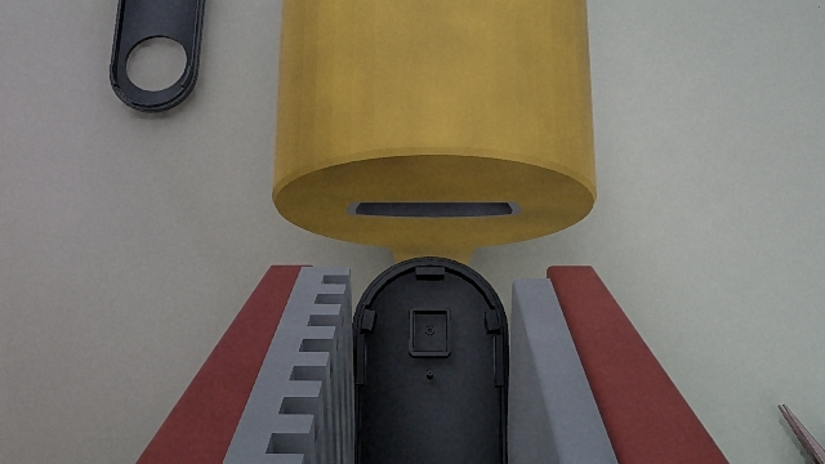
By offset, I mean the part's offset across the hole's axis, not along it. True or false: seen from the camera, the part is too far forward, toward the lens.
True
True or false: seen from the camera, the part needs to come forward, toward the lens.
False
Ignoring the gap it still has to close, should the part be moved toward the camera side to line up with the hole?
No
